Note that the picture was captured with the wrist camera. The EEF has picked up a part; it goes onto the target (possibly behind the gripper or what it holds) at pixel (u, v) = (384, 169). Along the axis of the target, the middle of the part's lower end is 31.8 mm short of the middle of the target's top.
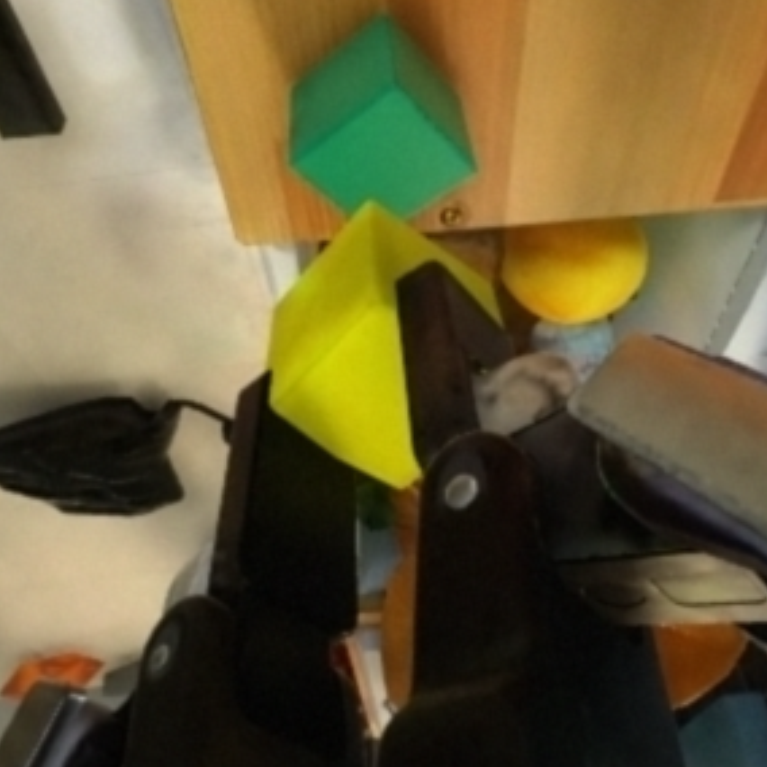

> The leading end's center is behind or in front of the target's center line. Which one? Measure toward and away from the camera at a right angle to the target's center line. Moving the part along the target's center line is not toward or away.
behind
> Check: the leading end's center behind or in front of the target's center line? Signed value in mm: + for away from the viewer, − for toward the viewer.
3.8
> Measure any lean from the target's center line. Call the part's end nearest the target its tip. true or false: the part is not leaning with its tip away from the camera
false
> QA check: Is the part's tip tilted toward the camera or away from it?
The tip is tilted 12.6° away from the camera.
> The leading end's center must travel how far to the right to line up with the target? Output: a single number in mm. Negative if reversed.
2.8
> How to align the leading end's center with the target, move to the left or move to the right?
right
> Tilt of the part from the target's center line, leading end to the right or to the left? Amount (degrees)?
right, 0.5°
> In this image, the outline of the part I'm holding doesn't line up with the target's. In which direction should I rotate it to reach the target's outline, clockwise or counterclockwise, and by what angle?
Clockwise, 10.8°.
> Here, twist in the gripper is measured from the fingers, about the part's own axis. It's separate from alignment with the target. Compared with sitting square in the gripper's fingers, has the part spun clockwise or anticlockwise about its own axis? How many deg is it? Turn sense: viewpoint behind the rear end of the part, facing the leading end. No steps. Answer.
anticlockwise, 12.0°
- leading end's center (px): (382, 295)
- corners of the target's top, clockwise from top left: (286, 165), (395, 83), (479, 173), (376, 240)
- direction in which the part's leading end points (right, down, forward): [-0.06, -0.59, 0.80]
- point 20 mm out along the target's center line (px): (391, 235)
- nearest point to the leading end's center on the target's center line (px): (396, 279)
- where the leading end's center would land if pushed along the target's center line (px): (372, 185)
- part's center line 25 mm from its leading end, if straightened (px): (392, 409)
